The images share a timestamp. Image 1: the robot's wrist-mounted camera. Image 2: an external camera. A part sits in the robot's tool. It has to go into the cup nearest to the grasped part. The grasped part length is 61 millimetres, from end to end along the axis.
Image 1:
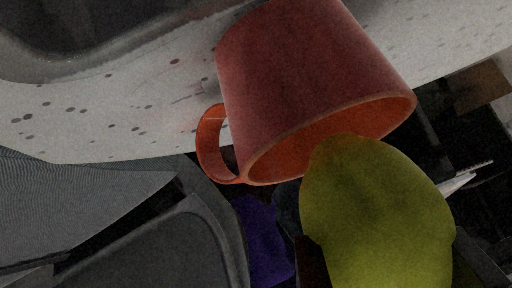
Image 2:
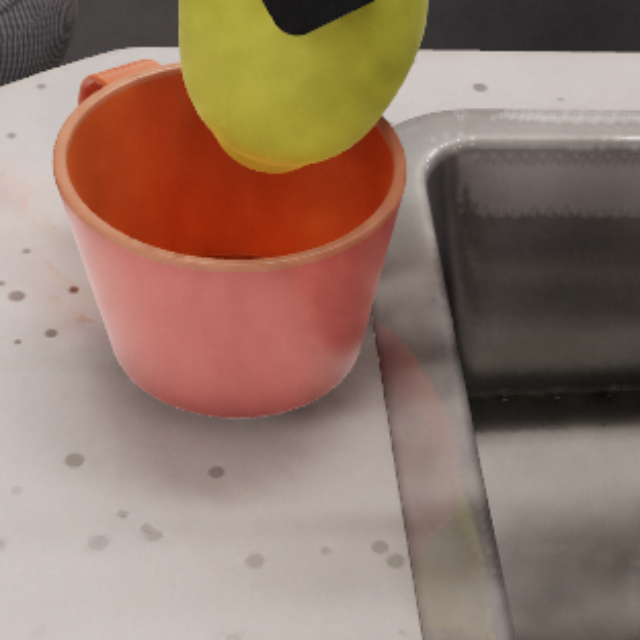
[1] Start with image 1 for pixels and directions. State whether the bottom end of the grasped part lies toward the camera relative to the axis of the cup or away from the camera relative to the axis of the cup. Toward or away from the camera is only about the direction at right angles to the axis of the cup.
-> toward

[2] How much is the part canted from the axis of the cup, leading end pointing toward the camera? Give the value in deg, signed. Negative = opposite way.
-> -12

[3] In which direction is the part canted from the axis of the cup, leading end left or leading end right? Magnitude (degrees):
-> left, 2°

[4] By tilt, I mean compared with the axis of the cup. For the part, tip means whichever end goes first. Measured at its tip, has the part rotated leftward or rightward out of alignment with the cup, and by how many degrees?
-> Leftward, 2°

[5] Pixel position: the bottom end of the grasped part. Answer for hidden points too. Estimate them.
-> [330, 141]

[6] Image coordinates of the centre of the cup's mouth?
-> [330, 143]

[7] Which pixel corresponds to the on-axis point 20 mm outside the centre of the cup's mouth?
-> [358, 203]

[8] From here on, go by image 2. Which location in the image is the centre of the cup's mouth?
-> [233, 155]

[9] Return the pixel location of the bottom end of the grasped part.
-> [260, 154]

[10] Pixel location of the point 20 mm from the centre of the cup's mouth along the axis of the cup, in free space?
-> [230, 54]

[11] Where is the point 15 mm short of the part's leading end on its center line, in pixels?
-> [279, 83]

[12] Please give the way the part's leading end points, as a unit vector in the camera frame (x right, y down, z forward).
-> [-0.36, 0.65, 0.67]

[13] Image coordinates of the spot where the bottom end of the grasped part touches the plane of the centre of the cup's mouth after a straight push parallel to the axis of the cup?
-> [260, 157]

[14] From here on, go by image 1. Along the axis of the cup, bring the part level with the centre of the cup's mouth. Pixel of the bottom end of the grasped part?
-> [330, 139]
